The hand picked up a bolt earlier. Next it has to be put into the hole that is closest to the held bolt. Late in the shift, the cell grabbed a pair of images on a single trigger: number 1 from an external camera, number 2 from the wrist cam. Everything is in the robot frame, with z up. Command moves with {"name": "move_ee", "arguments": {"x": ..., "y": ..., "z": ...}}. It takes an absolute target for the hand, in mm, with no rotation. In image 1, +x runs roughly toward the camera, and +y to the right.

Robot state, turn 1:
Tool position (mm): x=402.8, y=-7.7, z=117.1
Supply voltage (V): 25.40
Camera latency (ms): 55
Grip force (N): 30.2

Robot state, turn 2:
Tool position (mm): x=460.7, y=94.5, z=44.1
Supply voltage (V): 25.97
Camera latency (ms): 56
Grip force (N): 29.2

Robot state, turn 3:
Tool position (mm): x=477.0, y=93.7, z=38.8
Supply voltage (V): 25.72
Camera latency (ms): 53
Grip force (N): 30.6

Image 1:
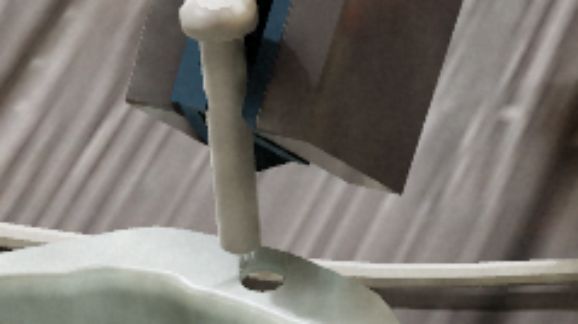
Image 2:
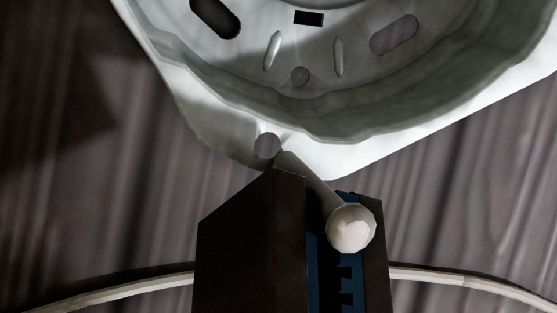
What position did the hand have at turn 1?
x=402.8, y=-7.7, z=117.1
